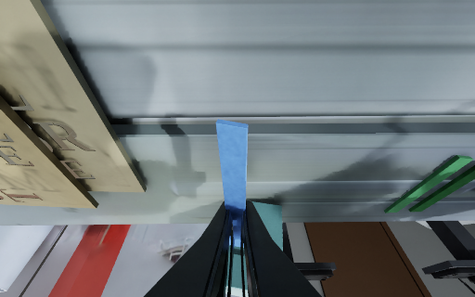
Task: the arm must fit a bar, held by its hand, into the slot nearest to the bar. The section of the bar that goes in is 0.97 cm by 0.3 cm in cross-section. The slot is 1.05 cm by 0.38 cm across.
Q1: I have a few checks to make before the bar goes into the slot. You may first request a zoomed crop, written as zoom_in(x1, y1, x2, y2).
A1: zoom_in(180, 180, 280, 280)
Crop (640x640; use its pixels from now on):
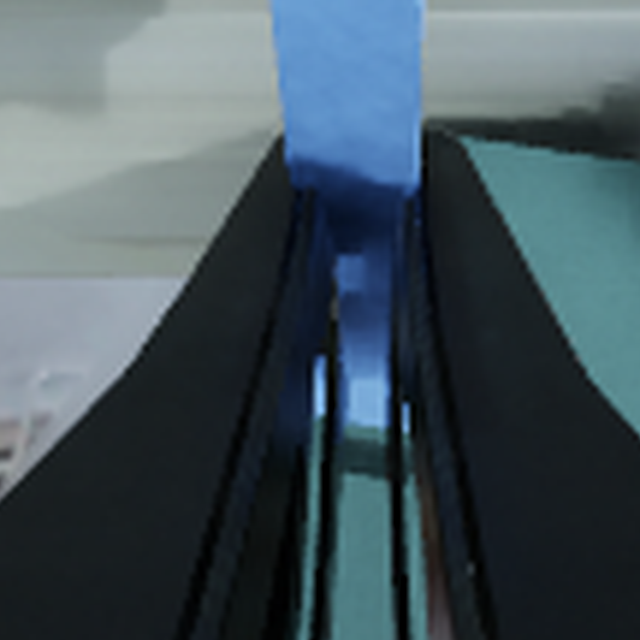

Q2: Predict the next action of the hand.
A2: Tilt the bar's rear end 7° down in the image, pivoting on its leading end. Shift the bar 2.8 mm up in the image. Then slide it straight in.

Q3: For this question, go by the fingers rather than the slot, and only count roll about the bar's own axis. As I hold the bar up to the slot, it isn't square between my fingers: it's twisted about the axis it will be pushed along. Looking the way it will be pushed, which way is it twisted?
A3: Clockwise
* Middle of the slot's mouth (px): [368, 458]
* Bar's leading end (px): [364, 409]
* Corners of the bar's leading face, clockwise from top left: [321, 386], [413, 401], [409, 433], [315, 417]
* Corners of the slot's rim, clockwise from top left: [328, 432], [415, 447], [410, 484], [322, 468]
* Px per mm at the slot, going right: 8.4
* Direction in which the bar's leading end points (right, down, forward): [0.01, 0.79, 0.61]
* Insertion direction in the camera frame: [0.00, 0.71, 0.70]

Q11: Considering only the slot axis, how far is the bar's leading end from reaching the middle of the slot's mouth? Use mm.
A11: Can't tell exactly from nearly end-on: probably 19 to 35 mm. A look from the side would settle it.
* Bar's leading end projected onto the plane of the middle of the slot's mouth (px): [364, 485]
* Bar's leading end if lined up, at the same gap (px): [369, 379]
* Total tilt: 7°
